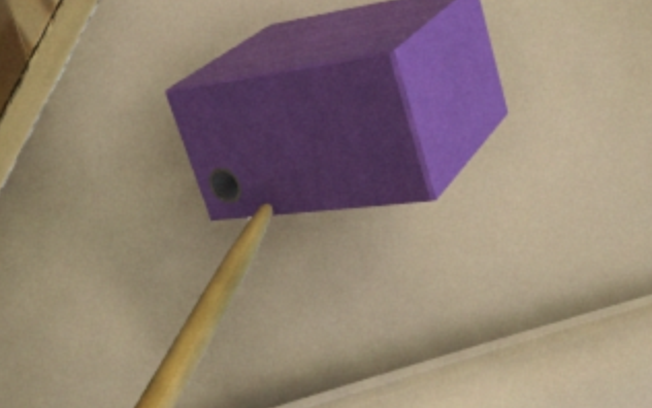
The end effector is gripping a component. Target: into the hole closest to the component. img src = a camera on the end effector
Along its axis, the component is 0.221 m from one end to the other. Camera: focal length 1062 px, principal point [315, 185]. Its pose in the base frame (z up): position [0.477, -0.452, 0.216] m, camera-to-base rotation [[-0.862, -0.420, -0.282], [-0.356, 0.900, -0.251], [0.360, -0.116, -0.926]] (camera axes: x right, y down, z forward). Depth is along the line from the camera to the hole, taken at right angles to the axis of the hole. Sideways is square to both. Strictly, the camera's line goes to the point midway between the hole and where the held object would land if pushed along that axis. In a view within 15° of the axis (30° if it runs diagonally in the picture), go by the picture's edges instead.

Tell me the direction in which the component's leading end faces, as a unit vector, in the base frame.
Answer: [-0.24, -0.78, -0.58]

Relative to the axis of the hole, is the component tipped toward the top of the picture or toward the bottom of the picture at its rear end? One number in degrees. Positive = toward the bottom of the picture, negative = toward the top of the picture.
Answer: 11

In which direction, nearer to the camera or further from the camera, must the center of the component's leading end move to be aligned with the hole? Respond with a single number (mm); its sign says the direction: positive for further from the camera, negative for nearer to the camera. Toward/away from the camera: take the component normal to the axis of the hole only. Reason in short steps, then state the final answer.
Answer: Leading end at [267, 207], hole at [225, 185]
Gap along the axis ≈ 1.9 mm
Pushed straight in, it lands at [272, 203]
Its miss has a component of 24.9 px nearer to the camera
Scale that way ≈ 4.43 px/mm
Offset = 24.9 / 4.43 = 5.6 mm
Answer: 5.6

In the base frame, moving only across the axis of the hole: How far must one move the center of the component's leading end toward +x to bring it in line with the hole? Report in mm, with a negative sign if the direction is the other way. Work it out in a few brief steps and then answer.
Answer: Move toward the bottom of the picture ≈ -7.6 mm, along [-0.89, 0.44, 0.11]
Move further from the camera ≈ 5.6 mm, along [0.15, 0.52, -0.84]
x: -7.6 × -0.89 + 5.6 × 0.15 = 7.6 mm
Answer: 7.6

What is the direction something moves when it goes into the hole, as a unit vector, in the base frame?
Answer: [-0.43, -0.73, -0.52]

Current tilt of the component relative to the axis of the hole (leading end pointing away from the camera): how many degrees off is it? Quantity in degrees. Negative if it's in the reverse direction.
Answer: 3
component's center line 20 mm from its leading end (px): [227, 279]
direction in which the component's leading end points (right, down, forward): [0.27, -0.53, 0.80]
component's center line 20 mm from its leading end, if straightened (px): [205, 264]
